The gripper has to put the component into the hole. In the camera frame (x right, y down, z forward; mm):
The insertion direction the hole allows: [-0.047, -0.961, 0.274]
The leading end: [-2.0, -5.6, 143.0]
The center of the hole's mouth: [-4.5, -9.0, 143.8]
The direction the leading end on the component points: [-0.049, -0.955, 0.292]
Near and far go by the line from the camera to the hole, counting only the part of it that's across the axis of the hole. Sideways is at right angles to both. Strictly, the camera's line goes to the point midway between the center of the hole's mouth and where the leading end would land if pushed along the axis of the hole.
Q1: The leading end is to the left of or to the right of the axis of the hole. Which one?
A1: right

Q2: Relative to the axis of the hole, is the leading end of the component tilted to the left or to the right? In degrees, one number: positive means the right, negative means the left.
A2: 0

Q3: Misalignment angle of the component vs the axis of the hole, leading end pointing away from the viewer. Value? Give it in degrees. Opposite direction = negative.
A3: 1

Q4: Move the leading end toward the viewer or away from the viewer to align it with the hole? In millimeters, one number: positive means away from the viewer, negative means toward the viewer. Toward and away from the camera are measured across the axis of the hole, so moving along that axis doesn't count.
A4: -0.2
